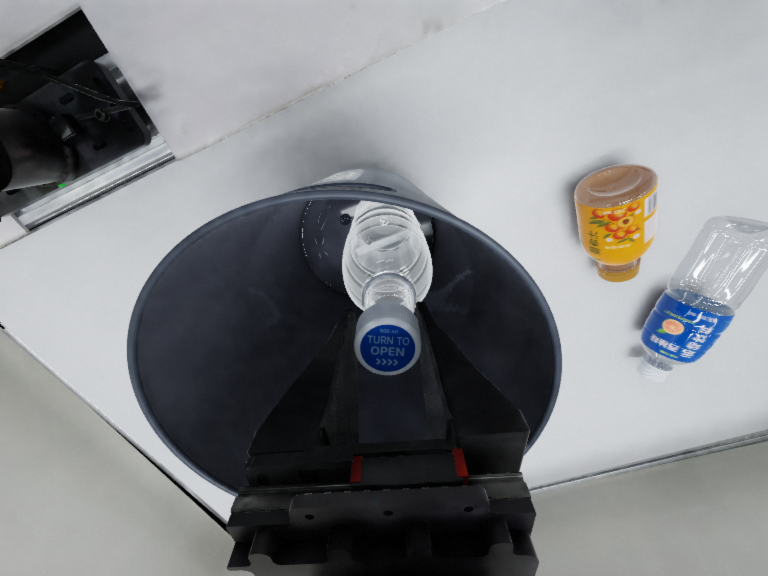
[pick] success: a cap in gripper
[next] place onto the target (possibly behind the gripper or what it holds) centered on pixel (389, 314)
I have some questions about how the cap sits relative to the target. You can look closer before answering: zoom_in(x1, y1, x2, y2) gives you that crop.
zoom_in(310, 270, 430, 390)
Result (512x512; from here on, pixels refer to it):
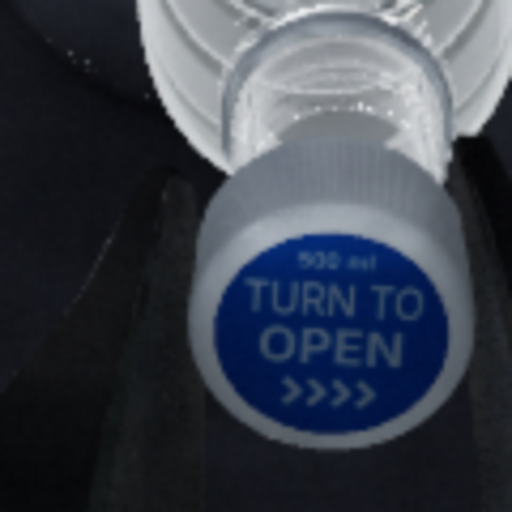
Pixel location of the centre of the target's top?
(340, 190)
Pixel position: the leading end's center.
(332, 258)
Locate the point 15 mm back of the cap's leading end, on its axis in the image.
(331, 329)
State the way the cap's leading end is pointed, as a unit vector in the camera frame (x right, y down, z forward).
[0.02, -0.37, 0.93]
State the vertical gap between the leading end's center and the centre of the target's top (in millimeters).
12.4 mm
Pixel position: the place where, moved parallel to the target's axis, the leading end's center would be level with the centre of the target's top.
(330, 200)
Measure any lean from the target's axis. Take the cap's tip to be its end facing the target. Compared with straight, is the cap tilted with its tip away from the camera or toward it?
It's tilted with its tip away from the camera.
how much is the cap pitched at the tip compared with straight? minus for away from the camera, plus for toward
-5°
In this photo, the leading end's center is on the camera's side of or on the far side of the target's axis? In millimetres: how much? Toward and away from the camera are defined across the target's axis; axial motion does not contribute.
far side, 1.5 mm
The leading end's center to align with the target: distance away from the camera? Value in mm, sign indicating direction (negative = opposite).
-1.5
